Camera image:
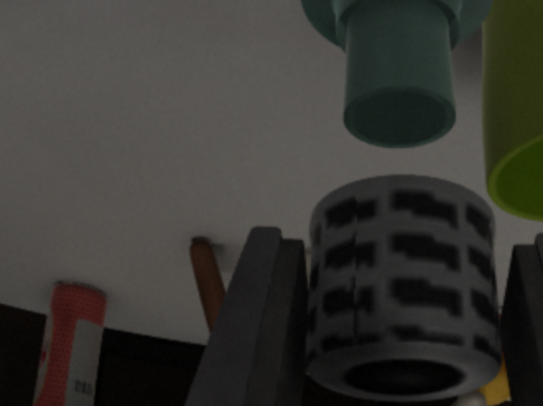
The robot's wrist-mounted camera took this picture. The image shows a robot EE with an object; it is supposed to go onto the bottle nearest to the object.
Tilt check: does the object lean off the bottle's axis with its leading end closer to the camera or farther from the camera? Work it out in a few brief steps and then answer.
If it were straight, the object would be seen about 67° from end-on
It's seen about 58° from end-on
Its back end leans 67 - 58 = 9° closer to the camera, so its leading end points farther from the camera
So: Farther
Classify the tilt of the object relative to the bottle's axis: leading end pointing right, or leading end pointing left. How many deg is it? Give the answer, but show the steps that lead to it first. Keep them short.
Leading end at (402, 229)
20 mm back along its center line: (403, 356)
If it were straight, that would be at (405, 361)
The difference has a component of 2.1 px left
At about 7.51 px/mm, that's 2.1 / 7.51 = 0.3 mm
Its back end leans asin(0.3 / 20) = 1° that way, so its leading end points right
So: Right, 1°
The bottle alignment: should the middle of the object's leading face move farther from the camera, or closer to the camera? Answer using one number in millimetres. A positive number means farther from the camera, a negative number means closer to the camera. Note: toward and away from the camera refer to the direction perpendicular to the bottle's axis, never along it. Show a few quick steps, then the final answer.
Leading end at (402, 229), bottle at (399, 119)
Gap along the axis ≈ 24.0 mm
Pushed straight on, it lands at (399, 97)
Its miss has a component of 22.3 px closer to the camera
Scale that way ≈ 3.28 px/mm
Offset = 22.3 / 3.28 = 6.8 mm
So: 6.8
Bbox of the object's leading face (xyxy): [310, 174, 494, 271]
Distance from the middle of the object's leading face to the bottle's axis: 6.8 mm
